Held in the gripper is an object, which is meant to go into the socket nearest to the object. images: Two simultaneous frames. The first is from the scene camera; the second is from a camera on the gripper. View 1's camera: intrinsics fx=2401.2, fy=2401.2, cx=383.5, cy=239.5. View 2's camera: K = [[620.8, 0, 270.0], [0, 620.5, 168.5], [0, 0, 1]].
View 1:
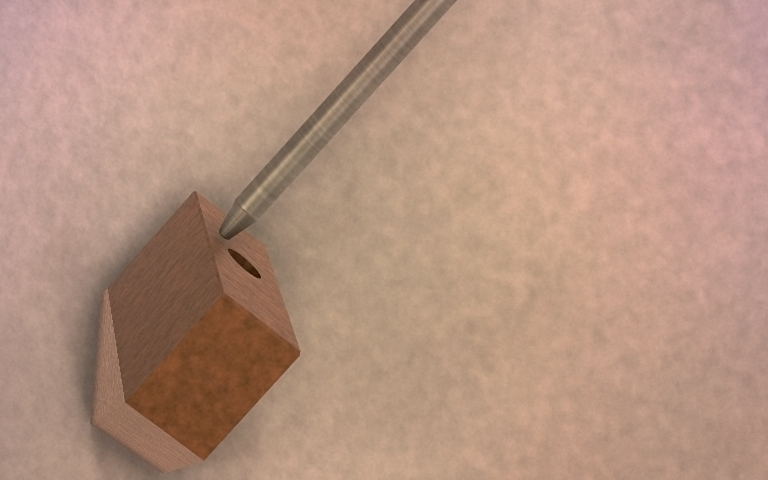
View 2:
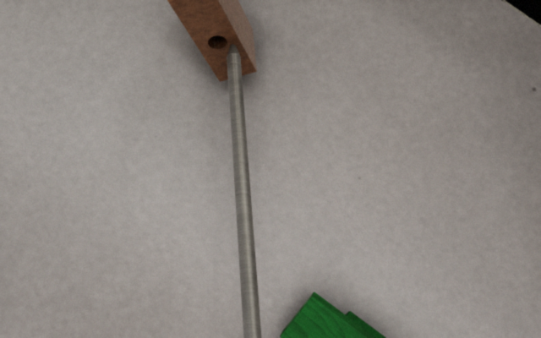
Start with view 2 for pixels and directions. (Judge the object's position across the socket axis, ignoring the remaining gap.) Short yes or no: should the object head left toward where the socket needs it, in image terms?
Yes
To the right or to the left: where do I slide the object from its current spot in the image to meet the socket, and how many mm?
To the left, 6.6 mm
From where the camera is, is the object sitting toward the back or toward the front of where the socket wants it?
back
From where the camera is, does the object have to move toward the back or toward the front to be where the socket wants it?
front
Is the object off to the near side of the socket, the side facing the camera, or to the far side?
far
